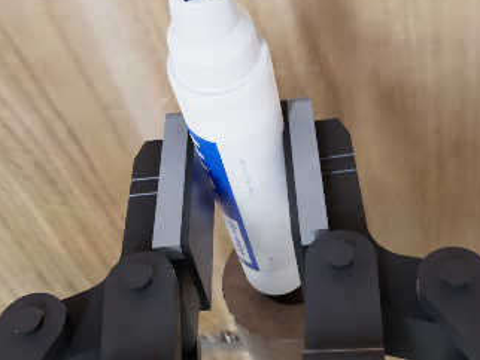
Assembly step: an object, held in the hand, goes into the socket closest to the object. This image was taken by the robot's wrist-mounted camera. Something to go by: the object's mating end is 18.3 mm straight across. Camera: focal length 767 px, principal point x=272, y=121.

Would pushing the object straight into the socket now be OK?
No. Tilt the object's back end 11° away from the camera, pivoting on its leading end. Shift the object 3.7 mm right. Then slide it straight in.
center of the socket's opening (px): x=293, y=272
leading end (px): x=276, y=264
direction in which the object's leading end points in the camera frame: [0.12, 0.54, 0.83]
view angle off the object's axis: 23°
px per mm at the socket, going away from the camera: 3.0
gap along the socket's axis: 5.9 mm
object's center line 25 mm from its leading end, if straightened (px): x=258, y=210
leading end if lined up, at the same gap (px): x=289, y=261
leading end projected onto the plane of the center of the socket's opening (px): x=280, y=275
